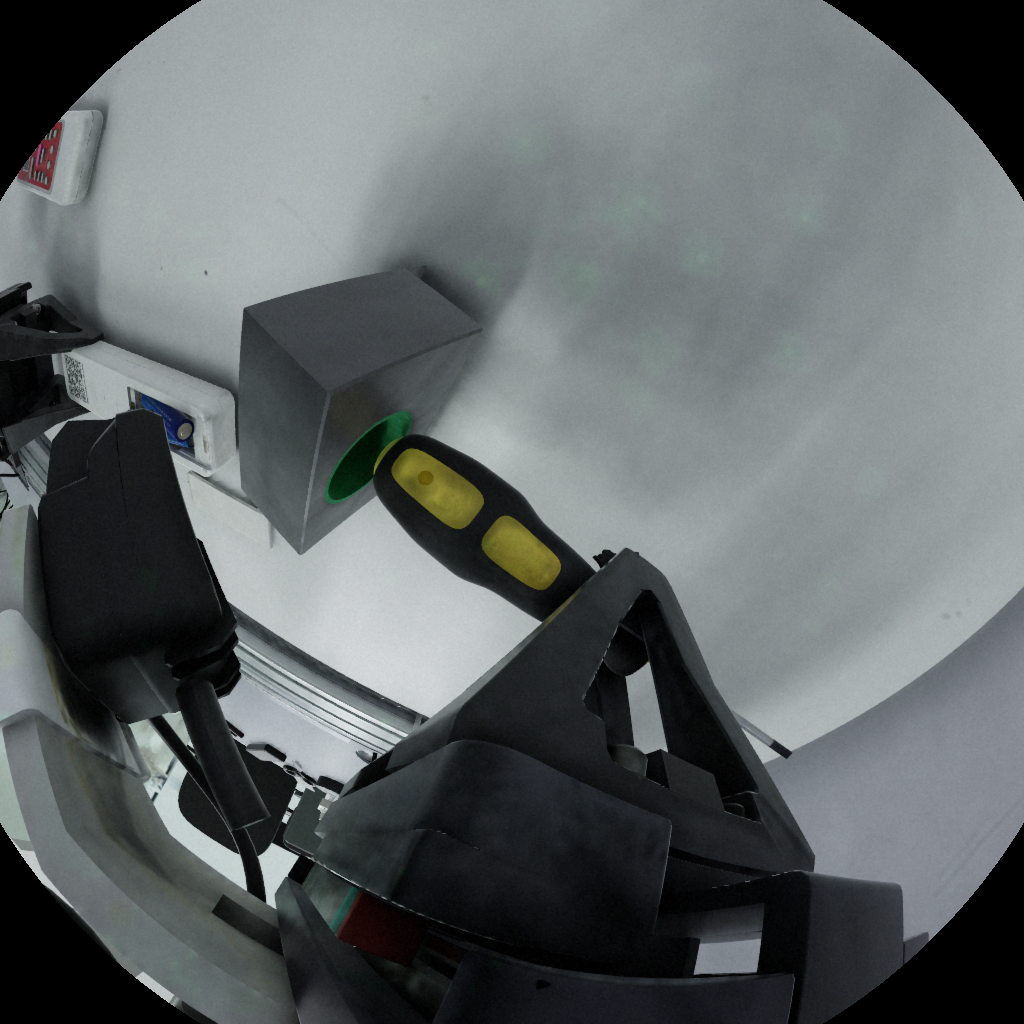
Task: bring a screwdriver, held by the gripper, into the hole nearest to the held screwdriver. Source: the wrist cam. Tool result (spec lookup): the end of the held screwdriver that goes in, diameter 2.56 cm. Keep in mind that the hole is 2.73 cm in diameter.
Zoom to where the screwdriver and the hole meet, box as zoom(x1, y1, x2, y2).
zoom(260, 370, 580, 690)
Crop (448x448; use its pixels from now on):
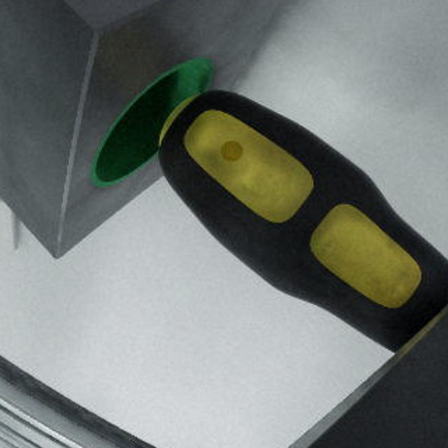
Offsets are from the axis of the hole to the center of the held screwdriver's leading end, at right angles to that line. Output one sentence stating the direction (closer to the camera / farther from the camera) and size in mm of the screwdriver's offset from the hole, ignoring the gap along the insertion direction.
The screwdriver is 4.9 mm farther from the camera.
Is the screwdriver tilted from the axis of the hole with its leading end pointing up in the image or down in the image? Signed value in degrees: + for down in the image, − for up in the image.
5
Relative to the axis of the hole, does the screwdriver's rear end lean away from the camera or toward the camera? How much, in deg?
Toward, 1°
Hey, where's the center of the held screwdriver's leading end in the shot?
[174, 115]
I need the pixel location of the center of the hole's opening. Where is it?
[153, 124]
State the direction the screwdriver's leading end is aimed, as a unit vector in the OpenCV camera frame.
[-0.79, -0.61, 0.00]
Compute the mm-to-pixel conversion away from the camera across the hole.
1.8
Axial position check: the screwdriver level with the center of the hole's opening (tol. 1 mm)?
Yes
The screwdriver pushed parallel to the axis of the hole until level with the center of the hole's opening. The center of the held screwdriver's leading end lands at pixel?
[173, 114]
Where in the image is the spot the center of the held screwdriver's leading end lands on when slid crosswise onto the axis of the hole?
[154, 124]
